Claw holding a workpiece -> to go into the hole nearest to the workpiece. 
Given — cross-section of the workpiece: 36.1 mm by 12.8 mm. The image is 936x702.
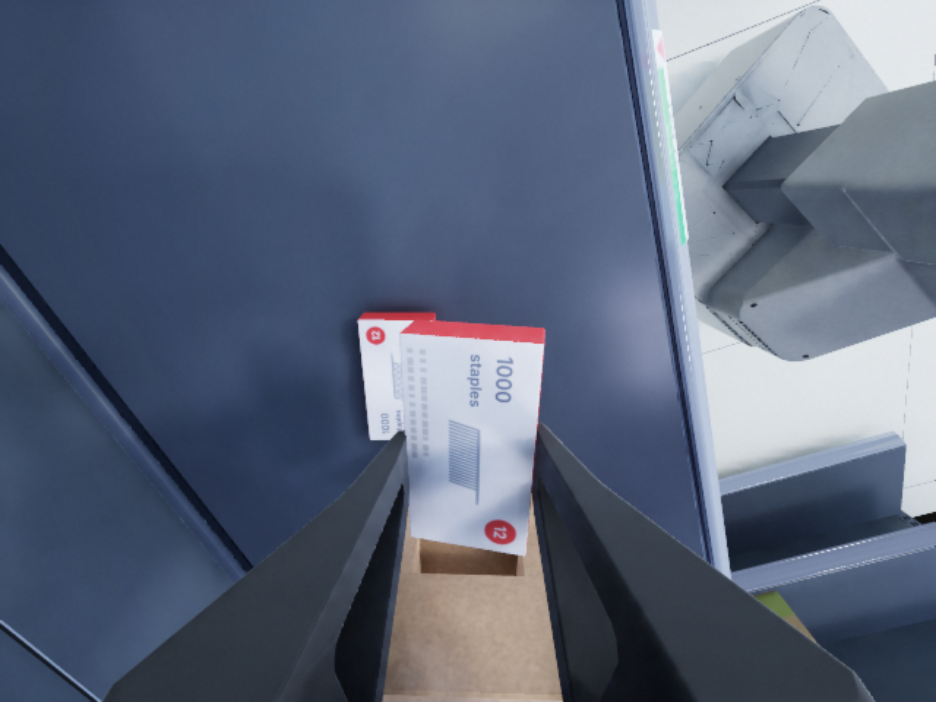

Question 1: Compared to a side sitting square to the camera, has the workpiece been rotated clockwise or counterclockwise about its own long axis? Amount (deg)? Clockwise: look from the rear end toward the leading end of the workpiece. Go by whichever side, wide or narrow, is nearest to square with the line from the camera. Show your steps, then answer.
Across its leading end, its midline runs from (416, 521) to (527, 539)
Square to the camera, that would run from (414, 529) to (526, 532)
So it's rolled about 10° clockwise
Answer: Clockwise, 10 degrees

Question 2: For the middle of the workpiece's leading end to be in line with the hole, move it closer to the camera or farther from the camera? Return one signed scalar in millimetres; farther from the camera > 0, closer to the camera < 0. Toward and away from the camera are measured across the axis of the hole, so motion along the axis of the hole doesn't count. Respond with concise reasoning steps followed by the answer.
Leading end at (470, 530), hole at (468, 553)
Gap along the axis ≈ 30.2 mm
Pushed straight in, it lands at (468, 596)
Its miss has a component of 43.1 px closer to the camera
Scale that way ≈ 2.44 px/mm
Offset = 43.1 / 2.44 = 17.7 mm
Answer: 17.7

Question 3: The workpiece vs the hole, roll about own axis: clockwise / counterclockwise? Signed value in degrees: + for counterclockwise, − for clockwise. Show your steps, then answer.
Across its leading end, its midline runs from (416, 521) to (527, 539)
Matched to the hole, that would run from (414, 529) to (526, 532)
So it's rolled about 10° clockwise
Answer: -10

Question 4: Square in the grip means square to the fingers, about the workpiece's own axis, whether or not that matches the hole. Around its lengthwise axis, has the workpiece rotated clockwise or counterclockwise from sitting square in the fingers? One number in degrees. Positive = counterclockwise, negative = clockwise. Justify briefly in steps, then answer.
Across its leading end, its midline runs from (416, 521) to (527, 539)
Square in the fingers, that would run from (413, 530) to (526, 530)
So it's rolled about 11° clockwise
Answer: -11

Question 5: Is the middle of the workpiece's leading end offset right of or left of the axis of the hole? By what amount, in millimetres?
Right, 0.4 mm
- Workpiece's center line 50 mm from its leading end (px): (472, 390)
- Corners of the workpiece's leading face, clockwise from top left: (422, 507), (528, 524), (526, 557), (409, 537)
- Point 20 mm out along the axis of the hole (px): (469, 513)
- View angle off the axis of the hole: 41 degrees
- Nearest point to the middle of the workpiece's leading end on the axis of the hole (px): (470, 491)
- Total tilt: 1 degree
